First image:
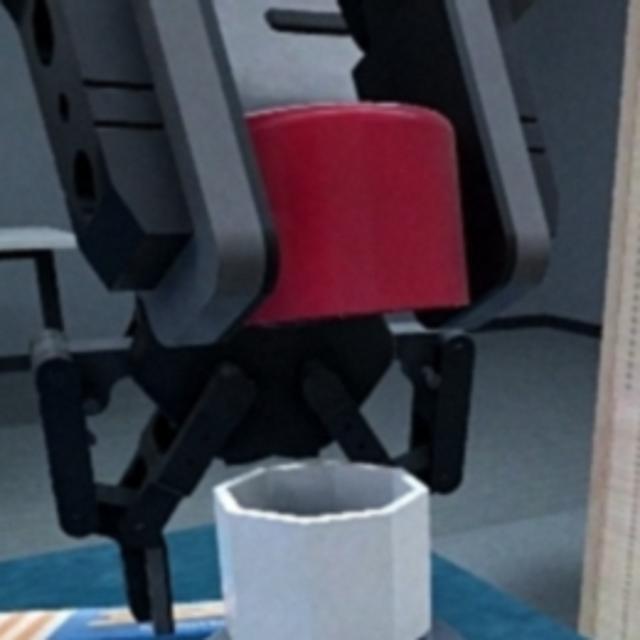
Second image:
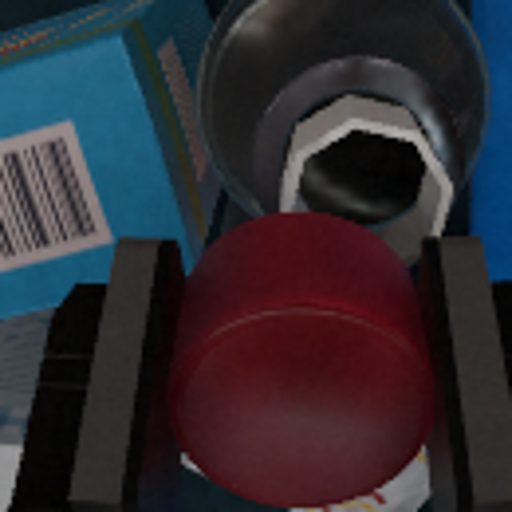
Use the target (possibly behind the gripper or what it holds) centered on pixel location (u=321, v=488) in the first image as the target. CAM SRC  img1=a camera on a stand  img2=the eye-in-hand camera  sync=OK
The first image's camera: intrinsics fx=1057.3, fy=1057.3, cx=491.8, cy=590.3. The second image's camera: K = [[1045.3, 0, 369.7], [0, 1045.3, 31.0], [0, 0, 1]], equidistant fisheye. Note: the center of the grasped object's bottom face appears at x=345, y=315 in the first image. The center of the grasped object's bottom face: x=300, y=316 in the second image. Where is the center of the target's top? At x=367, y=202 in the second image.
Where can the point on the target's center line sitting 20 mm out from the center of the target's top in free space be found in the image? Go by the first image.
x=311, y=307
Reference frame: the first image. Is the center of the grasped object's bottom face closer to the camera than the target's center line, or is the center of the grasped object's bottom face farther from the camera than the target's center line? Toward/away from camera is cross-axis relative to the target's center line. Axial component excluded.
Farther
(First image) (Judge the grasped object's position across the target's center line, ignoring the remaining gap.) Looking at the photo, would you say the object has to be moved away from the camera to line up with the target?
No
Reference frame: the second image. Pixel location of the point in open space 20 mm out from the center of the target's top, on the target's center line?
x=378, y=249
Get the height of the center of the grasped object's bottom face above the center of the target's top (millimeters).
17.5 mm
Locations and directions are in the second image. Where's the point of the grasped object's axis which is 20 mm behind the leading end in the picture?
x=301, y=412
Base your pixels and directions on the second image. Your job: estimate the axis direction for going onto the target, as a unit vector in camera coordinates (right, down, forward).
[-0.07, -0.12, 0.99]
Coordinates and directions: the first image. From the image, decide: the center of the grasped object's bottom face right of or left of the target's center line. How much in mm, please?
Right, 3.8 mm
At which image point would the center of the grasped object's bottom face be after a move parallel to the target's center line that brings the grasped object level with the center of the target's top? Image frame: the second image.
x=299, y=268
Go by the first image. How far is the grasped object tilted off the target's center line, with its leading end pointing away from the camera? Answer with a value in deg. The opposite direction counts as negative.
-8.4
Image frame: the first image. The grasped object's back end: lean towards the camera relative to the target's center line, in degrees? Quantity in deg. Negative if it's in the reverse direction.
-8.4
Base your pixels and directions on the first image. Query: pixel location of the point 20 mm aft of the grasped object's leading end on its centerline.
x=324, y=135
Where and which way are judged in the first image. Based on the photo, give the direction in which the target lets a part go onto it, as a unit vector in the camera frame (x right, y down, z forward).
[-0.01, 0.93, 0.38]
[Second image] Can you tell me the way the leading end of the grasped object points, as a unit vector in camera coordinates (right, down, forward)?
[-0.06, -0.28, 0.96]
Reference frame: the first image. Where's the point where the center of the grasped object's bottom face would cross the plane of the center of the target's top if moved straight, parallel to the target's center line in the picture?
x=351, y=458
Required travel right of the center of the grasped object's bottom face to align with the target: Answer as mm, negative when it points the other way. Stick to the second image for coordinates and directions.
10.4
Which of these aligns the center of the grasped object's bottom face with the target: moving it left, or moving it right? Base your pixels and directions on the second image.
Right
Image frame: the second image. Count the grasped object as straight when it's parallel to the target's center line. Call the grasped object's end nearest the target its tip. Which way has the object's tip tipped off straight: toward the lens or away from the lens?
Toward the lens, by 9.3°.
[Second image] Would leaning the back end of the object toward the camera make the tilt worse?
No
